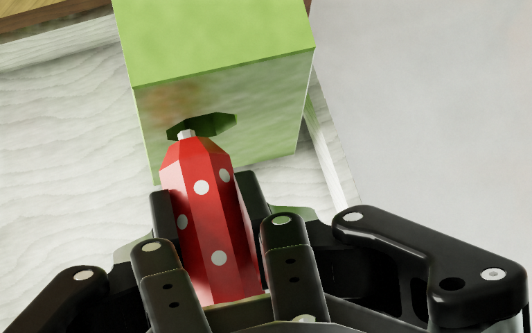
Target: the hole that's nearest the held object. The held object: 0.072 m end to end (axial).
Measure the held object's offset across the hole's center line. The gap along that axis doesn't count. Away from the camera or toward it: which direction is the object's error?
Toward the camera.

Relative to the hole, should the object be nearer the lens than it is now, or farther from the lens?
Farther

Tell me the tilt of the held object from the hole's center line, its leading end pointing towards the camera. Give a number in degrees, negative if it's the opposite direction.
-1

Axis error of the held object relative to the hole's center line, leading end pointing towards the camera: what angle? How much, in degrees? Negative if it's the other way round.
-1

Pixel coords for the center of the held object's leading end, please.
[185, 132]

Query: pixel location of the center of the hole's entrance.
[202, 127]

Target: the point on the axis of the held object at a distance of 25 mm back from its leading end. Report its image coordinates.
[204, 207]

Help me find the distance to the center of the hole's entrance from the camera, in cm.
34.9 cm

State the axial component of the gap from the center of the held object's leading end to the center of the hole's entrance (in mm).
1.4 mm

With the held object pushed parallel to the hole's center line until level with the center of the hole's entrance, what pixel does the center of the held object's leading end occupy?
[184, 127]

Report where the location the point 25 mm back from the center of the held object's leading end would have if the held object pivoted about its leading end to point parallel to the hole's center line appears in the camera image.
[203, 208]
